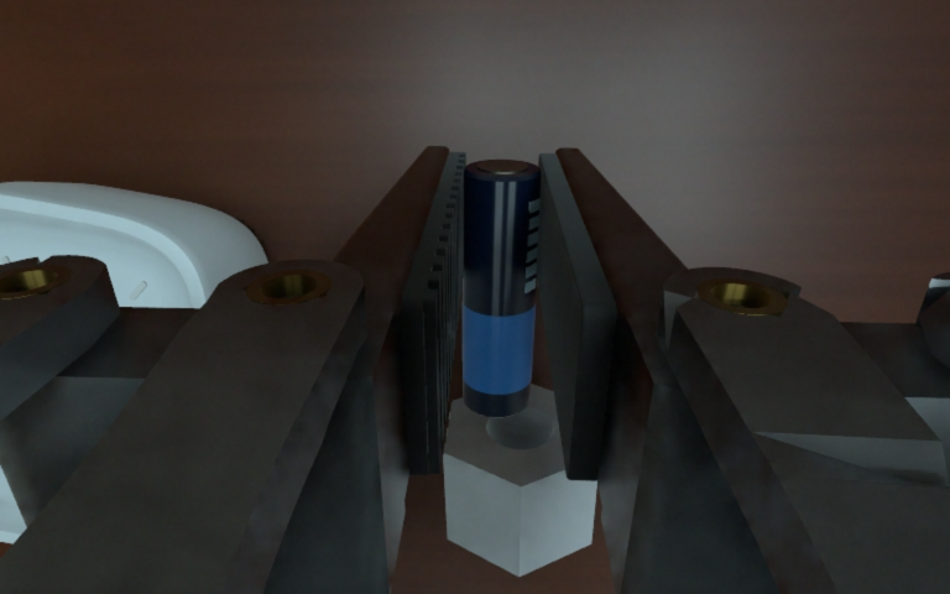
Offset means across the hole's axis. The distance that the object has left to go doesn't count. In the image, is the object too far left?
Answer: Yes
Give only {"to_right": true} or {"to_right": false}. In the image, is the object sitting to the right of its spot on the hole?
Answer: {"to_right": false}
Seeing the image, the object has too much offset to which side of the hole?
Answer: The left
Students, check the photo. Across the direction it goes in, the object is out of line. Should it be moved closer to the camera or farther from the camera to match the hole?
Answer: Farther
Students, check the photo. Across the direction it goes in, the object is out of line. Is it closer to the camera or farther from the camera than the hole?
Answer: Closer
